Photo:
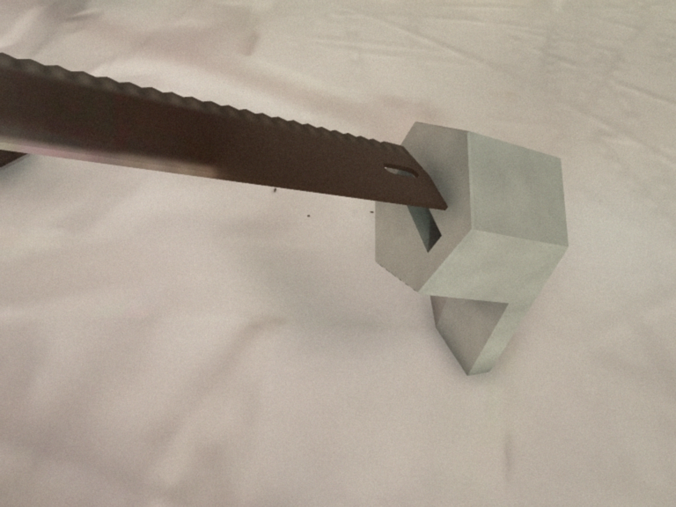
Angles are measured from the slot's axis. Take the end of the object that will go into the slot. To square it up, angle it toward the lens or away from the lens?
Toward the lens
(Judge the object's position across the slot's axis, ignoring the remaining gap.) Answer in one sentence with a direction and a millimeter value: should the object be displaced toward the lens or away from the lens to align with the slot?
It should be displaced 5 mm away from the lens.
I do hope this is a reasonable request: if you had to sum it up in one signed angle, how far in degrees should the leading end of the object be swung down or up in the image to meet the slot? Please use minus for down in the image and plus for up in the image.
-2°
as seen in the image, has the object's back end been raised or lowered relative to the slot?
it's been lowered.
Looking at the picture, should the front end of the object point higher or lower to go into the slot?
lower
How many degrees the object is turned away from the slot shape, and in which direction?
3° counterclockwise
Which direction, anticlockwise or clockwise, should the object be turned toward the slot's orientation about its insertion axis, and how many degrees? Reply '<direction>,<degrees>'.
clockwise,3
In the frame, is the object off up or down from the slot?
up
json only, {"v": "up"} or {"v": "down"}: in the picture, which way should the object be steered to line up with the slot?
{"v": "down"}
